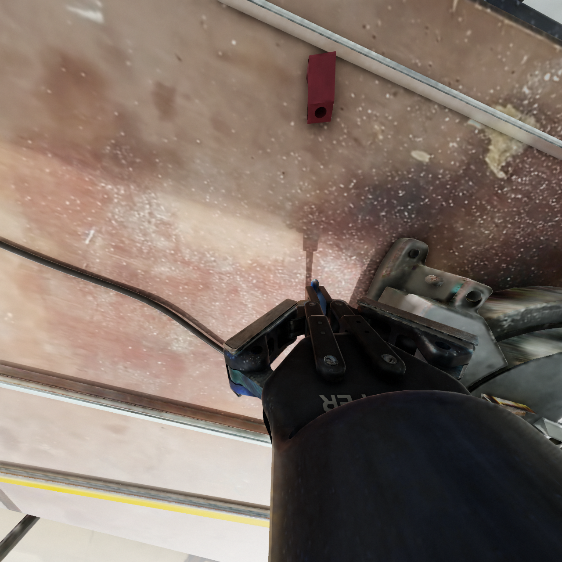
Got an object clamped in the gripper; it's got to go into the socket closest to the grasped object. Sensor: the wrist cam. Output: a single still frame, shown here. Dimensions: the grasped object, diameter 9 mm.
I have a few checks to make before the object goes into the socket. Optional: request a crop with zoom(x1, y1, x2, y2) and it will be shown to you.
zoom(240, 50, 510, 320)
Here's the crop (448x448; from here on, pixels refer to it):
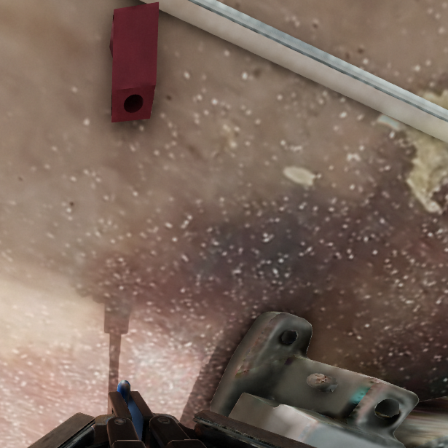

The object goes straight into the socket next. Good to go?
No. Swing the object's tail end 3° to the right and 25° nearer to the camera, pivoting on its leading end. Then push it straight in.

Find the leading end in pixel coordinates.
x=124, y=381

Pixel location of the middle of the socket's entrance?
x=133, y=103

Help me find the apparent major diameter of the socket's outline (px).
21 px

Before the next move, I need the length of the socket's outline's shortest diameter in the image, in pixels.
17 px

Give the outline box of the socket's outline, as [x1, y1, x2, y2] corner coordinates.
[123, 94, 143, 112]

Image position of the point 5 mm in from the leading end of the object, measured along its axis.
x=123, y=389

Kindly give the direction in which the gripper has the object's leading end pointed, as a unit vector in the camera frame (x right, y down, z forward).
[-0.02, -0.88, -0.48]

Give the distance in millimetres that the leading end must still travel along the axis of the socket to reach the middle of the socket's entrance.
156.1 mm
